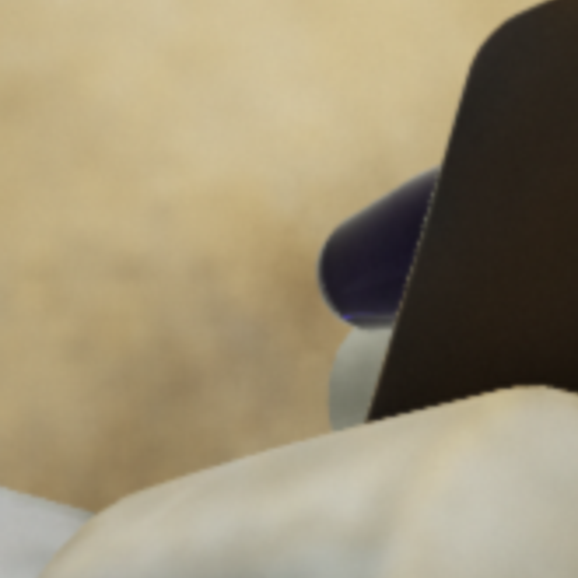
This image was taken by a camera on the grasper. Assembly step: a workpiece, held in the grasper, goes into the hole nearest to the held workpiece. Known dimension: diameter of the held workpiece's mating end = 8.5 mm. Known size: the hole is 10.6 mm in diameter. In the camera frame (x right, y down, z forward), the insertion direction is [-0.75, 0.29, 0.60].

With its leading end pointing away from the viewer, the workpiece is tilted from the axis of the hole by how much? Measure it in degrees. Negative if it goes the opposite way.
-1
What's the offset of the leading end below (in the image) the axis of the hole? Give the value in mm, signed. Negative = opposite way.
-7.3
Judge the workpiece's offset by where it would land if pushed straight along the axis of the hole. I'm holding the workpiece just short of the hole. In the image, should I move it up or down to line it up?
down
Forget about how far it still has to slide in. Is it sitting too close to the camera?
Yes
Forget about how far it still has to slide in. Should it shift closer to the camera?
No
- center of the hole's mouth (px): (405, 412)
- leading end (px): (345, 282)
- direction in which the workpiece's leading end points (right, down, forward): [-0.76, 0.28, 0.59]
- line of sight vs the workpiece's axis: 45 degrees
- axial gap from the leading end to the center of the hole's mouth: 2.2 mm
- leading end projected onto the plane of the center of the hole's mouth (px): (316, 292)
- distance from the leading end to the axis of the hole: 8.2 mm
